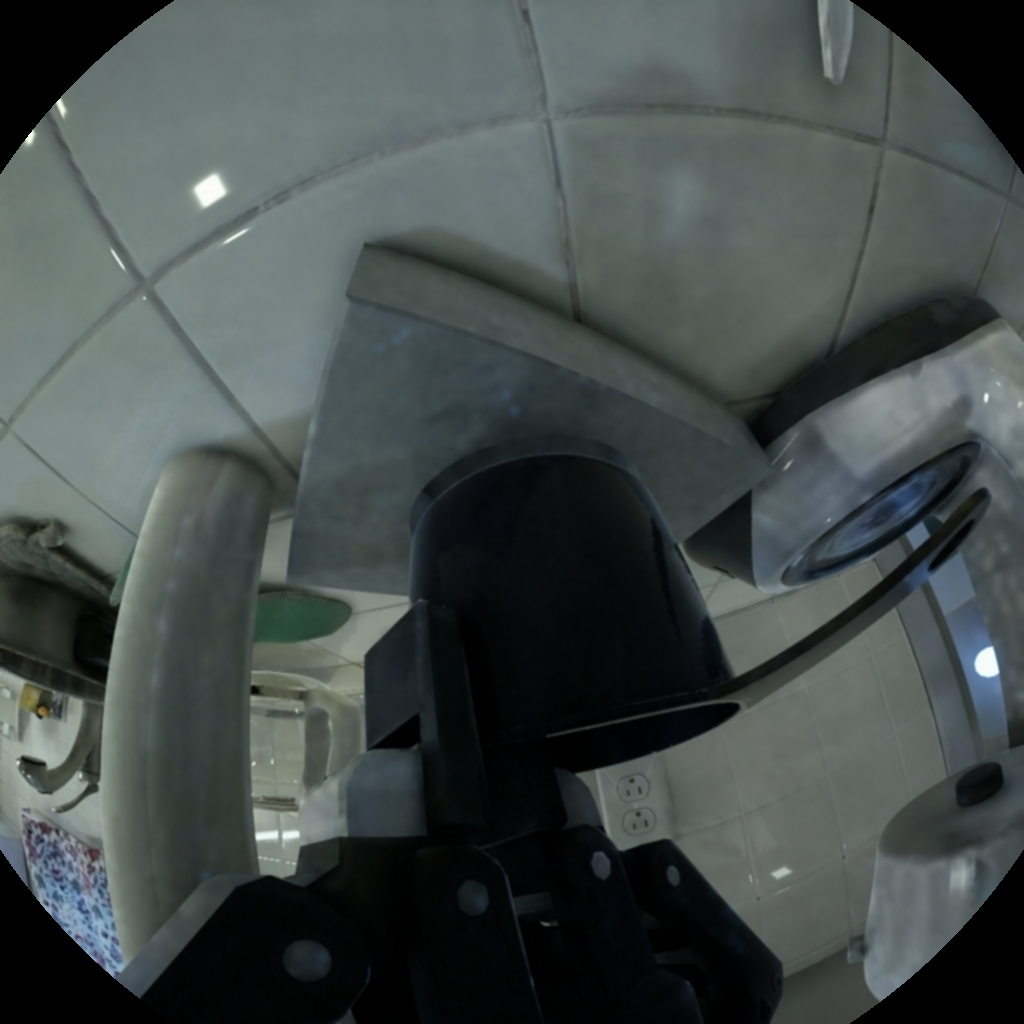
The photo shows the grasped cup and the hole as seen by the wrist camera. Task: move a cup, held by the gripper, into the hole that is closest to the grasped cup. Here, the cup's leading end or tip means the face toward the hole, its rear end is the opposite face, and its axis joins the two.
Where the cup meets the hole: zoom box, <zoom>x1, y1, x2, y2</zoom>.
<zoom>230, 280, 810, 860</zoom>
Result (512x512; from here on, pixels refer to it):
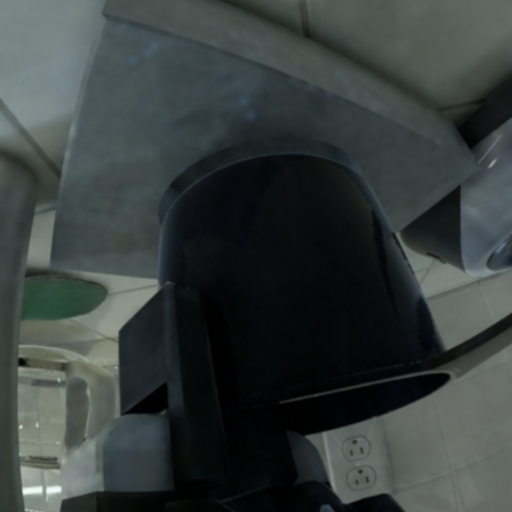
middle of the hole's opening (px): (263, 211)
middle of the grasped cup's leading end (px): (270, 230)
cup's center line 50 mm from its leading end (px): (301, 382)
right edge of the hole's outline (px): (362, 189)
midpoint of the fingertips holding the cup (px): (184, 322)
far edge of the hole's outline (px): (273, 255)
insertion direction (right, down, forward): [-0.16, -0.82, 0.55]
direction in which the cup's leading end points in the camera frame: [-0.13, -0.74, 0.66]
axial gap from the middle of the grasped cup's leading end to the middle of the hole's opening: 15.8 mm
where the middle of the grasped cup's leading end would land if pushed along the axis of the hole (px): (261, 191)
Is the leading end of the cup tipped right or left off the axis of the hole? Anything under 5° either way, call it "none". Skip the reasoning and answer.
none
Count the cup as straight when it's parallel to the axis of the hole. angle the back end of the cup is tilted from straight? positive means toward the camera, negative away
+8°
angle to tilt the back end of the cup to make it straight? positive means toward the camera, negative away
-8°
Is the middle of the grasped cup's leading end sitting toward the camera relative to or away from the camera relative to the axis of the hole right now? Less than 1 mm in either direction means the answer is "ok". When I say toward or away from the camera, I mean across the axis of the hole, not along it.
toward
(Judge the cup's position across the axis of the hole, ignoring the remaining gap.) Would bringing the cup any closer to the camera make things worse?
Yes
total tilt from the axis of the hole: 8°
